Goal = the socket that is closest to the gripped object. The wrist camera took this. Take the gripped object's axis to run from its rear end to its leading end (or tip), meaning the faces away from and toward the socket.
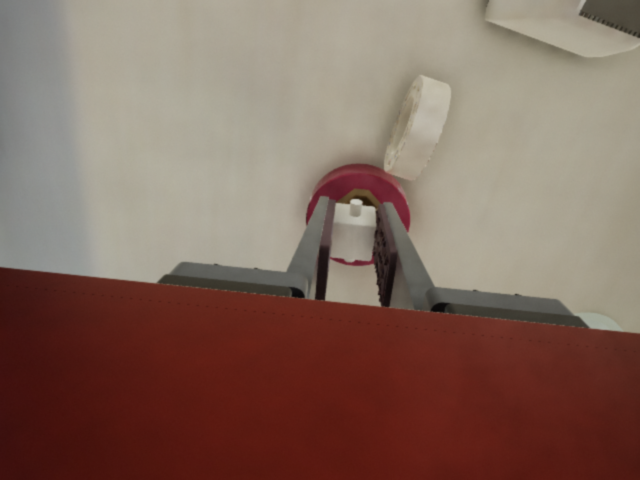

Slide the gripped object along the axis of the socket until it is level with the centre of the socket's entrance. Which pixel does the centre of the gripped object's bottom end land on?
(353, 197)
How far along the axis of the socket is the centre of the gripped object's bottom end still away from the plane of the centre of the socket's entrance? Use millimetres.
25.5 mm
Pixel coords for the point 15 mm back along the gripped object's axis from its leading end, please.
(352, 240)
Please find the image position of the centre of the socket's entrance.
(357, 222)
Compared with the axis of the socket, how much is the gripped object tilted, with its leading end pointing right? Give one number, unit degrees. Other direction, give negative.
0.1
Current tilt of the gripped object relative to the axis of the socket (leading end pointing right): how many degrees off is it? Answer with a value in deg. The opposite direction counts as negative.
0.1
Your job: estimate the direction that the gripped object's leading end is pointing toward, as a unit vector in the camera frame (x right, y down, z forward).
[0.09, -0.54, 0.84]
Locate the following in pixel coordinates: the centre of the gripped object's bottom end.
(353, 221)
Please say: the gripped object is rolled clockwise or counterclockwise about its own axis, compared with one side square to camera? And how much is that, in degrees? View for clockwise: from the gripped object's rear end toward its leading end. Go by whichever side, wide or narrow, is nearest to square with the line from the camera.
clockwise, 4.1°
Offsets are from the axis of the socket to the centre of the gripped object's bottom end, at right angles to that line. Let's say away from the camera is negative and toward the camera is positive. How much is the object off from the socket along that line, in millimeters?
+13.5 mm
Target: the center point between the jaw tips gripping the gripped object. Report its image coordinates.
(353, 223)
